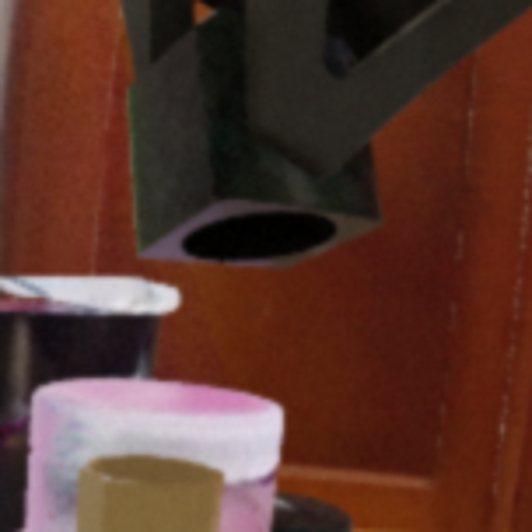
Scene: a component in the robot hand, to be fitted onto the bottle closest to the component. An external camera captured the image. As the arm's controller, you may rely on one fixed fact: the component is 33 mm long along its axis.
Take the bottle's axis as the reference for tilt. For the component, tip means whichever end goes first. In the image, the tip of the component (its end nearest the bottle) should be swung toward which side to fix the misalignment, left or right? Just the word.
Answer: left

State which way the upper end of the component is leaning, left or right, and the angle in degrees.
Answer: Left, 12 degrees

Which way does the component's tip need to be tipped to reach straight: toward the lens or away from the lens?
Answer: Away from the lens, by 15°.

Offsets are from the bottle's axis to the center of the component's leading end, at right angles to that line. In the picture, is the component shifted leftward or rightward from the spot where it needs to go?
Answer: It's shifted rightward.
